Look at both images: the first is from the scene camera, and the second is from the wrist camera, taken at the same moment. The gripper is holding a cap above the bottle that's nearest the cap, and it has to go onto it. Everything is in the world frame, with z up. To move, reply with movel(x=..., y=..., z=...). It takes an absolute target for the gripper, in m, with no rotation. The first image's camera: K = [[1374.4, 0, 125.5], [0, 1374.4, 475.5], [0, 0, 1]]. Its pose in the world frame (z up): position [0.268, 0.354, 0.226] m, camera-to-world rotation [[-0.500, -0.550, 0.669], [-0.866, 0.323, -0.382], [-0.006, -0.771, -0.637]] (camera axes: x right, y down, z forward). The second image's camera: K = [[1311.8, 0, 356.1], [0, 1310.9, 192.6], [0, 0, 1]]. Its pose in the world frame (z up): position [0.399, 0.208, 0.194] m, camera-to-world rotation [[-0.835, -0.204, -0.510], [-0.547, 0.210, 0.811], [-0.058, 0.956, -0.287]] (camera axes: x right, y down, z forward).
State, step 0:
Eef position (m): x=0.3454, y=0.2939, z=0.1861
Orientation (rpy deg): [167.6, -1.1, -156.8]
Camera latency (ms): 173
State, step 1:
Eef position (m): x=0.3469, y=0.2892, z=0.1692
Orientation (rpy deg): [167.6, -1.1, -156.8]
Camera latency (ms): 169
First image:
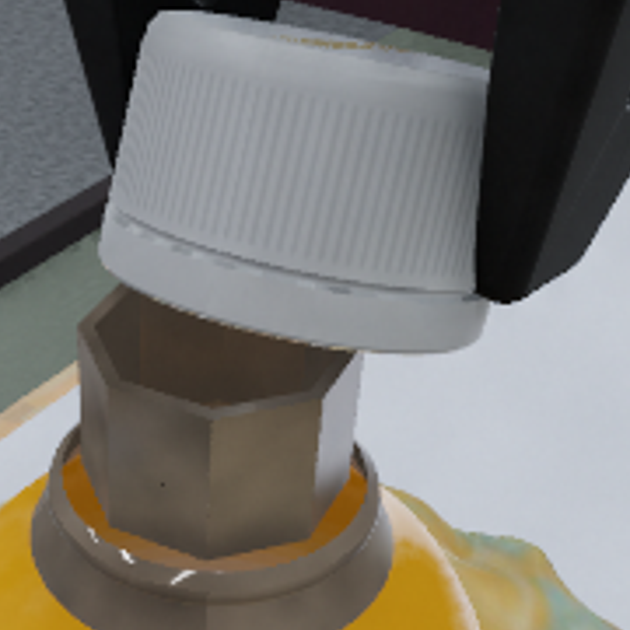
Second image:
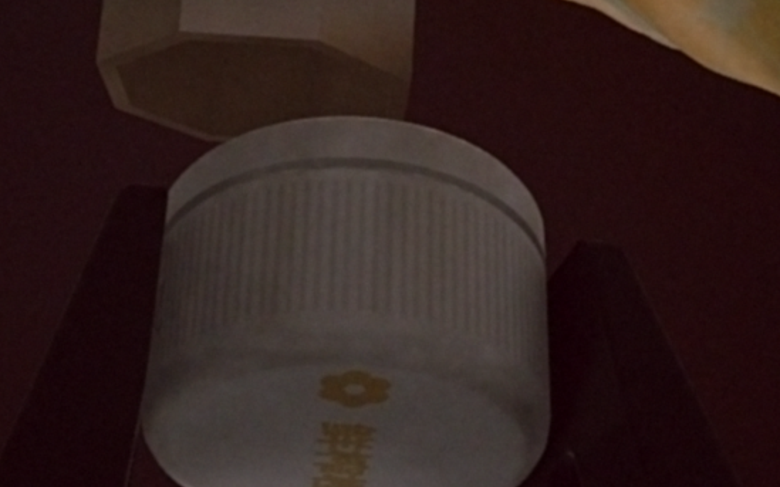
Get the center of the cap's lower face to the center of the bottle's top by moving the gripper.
movel(x=0.3569, y=0.2887, z=0.1594)
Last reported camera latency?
169 ms
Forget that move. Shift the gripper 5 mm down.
movel(x=0.3469, y=0.2892, z=0.1642)
